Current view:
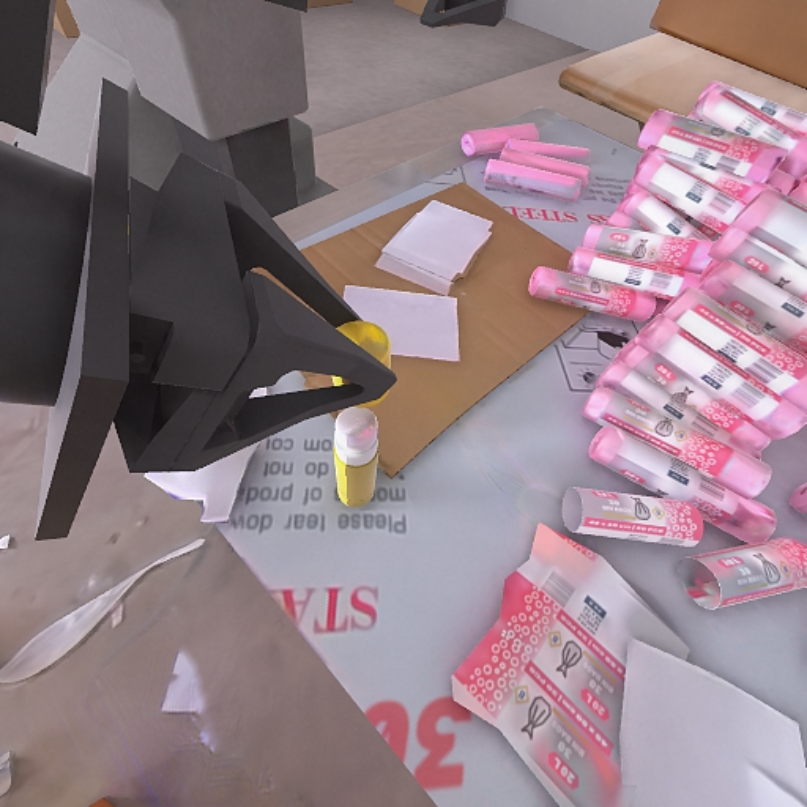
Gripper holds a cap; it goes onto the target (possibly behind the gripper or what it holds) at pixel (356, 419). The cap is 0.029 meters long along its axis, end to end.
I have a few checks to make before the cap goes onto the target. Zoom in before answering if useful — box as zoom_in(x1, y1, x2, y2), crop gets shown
zoom_in(300, 310, 470, 480)
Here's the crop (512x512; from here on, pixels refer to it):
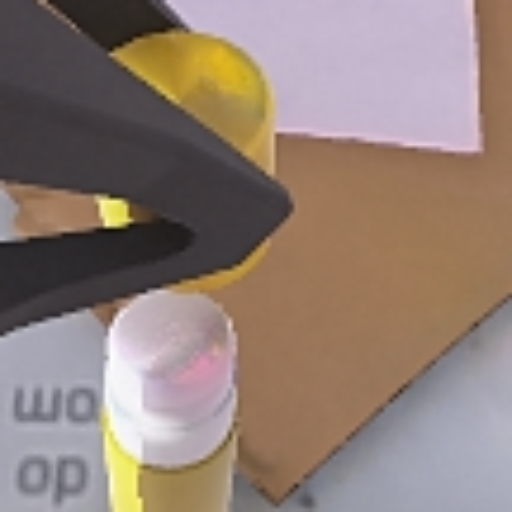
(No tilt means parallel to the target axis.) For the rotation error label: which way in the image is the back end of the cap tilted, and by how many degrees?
Left, 4°
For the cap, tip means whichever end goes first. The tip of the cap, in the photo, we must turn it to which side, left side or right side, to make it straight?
left
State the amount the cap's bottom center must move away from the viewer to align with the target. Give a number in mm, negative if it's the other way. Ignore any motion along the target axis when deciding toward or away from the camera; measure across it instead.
-10.7
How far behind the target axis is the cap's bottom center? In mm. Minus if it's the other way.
+10.7
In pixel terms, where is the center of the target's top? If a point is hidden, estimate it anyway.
[172, 328]
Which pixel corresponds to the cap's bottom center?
[190, 219]
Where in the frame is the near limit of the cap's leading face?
[188, 292]
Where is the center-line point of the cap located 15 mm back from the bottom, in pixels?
[183, 162]
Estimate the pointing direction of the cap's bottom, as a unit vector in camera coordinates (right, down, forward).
[-0.03, 0.50, 0.87]
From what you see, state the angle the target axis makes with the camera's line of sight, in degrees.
30
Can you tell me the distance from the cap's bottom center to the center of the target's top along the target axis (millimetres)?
15.1
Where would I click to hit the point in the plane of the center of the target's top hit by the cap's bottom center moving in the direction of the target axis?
[188, 272]
